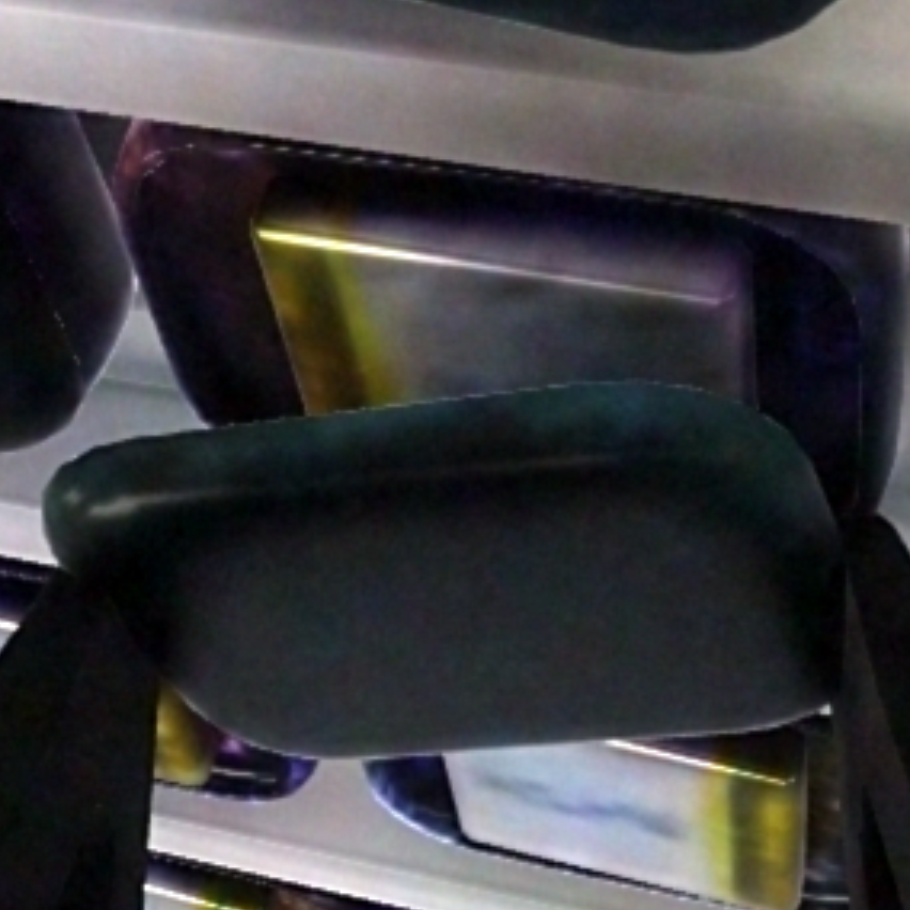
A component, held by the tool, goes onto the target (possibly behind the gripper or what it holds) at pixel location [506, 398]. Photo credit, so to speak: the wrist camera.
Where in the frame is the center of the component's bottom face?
[466, 574]
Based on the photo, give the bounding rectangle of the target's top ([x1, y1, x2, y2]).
[237, 229, 750, 552]
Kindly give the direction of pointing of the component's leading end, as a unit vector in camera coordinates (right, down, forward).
[0.06, -0.71, 0.70]
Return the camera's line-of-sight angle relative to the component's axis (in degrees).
63
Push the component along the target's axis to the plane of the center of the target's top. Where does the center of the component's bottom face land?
[495, 469]
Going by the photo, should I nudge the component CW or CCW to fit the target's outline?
Nudge it 12° CW.
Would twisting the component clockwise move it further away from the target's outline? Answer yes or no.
No
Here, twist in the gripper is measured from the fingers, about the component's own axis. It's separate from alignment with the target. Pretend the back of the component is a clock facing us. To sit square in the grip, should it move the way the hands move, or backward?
It should move the way the hands move, 15°.
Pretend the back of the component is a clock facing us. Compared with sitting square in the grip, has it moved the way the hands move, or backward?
It has moved backward, 15°.
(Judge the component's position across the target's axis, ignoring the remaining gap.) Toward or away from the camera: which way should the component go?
Toward the camera
